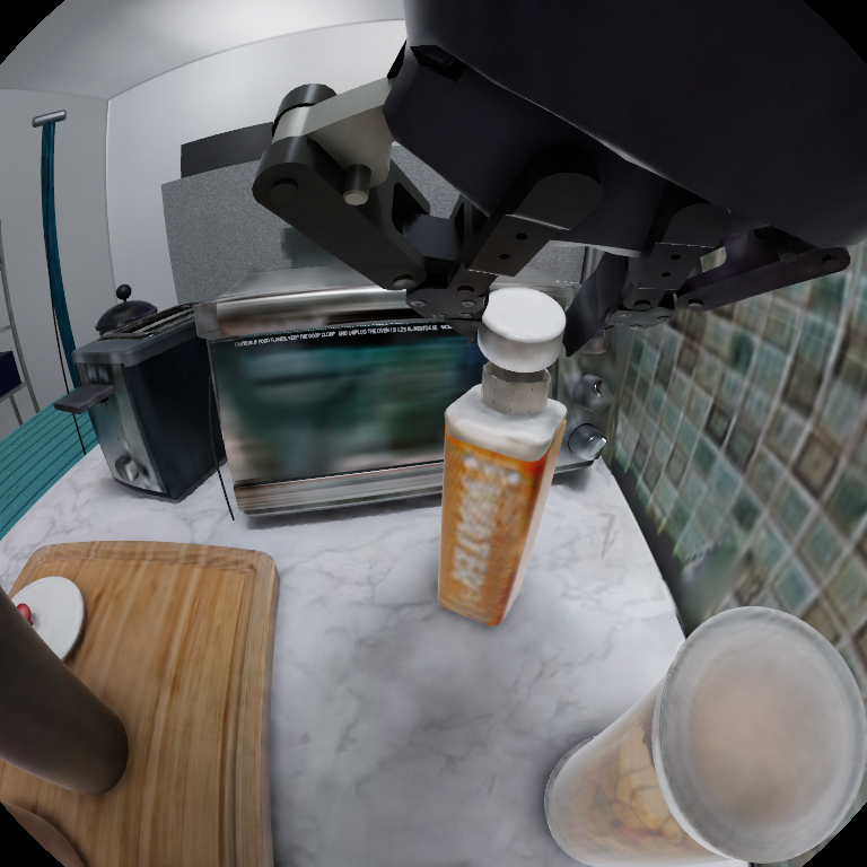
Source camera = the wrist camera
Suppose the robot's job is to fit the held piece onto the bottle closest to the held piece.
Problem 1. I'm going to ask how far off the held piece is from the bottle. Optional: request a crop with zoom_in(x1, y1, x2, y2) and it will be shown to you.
zoom_in(450, 250, 610, 410)
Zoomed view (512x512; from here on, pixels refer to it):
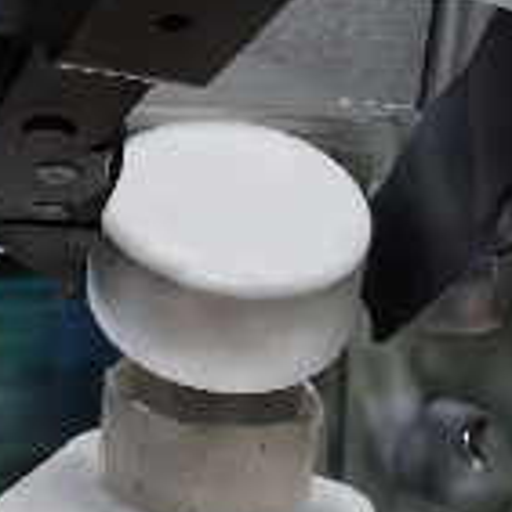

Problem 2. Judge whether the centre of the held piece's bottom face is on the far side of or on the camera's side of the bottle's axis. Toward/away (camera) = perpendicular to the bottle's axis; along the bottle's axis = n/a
camera's side

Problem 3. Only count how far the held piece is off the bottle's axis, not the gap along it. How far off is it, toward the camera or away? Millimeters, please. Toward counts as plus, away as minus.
+6.6 mm

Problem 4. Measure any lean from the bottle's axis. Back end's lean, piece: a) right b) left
a

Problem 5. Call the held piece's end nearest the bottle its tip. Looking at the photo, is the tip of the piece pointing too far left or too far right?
It's pointing too far left.

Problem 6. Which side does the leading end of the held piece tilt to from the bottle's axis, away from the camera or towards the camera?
away

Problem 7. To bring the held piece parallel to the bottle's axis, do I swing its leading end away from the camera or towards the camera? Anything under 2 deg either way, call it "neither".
towards

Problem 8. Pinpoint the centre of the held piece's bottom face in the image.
[220, 299]

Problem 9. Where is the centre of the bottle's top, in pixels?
[215, 387]

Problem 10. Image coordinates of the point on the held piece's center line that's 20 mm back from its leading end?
[237, 200]

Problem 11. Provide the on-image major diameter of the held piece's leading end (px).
267 px

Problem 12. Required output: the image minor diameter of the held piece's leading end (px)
177 px

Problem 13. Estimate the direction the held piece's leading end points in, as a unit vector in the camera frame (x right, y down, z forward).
[0.03, 0.56, 0.83]

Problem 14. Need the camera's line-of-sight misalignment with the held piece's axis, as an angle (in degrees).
48 deg

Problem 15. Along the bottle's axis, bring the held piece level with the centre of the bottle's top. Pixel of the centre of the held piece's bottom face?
[208, 400]
